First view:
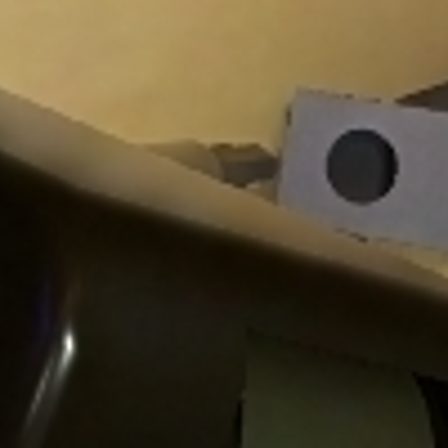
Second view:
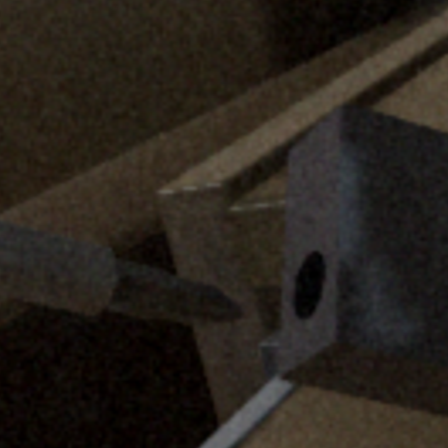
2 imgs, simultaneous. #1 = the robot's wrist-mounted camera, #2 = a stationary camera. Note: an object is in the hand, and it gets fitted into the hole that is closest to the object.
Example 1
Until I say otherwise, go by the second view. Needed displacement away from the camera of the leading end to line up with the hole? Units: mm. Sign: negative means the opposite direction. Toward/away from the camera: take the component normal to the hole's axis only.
4.4
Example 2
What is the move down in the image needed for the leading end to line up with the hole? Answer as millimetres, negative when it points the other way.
-6.2
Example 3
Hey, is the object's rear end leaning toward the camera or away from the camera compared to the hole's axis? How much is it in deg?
Toward, 9 deg
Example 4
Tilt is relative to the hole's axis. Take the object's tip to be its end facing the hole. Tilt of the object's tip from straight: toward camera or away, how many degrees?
Away, 9°
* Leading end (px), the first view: (273, 162)
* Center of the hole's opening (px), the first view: (361, 166)
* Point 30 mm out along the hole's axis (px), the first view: (271, 151)
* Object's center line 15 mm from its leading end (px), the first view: (217, 171)
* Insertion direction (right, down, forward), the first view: [0.56, 0.17, 0.81]
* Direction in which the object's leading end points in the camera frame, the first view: [0.62, 0.03, 0.78]
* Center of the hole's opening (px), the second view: (308, 285)
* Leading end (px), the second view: (239, 314)
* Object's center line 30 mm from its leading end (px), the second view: (45, 268)
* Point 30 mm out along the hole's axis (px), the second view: (115, 237)
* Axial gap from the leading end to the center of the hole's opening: 11.4 mm
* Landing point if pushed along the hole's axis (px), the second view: (312, 331)
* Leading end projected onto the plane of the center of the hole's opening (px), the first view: (307, 168)
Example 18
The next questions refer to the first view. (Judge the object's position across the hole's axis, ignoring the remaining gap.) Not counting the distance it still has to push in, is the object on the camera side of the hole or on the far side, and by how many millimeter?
On the far side, 7.5 mm.
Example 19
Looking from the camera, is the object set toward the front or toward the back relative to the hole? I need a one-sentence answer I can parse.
It is set toward the back.
